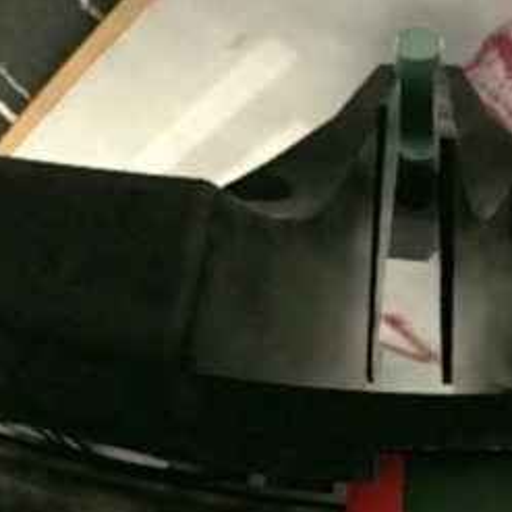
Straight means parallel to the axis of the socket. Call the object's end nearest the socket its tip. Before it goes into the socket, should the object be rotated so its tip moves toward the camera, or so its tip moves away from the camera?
It should be rotated so its tip moves away from the camera.

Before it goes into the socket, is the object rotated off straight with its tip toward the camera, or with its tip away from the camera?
It's rotated with its tip toward the camera.

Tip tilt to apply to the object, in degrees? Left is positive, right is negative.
+5°
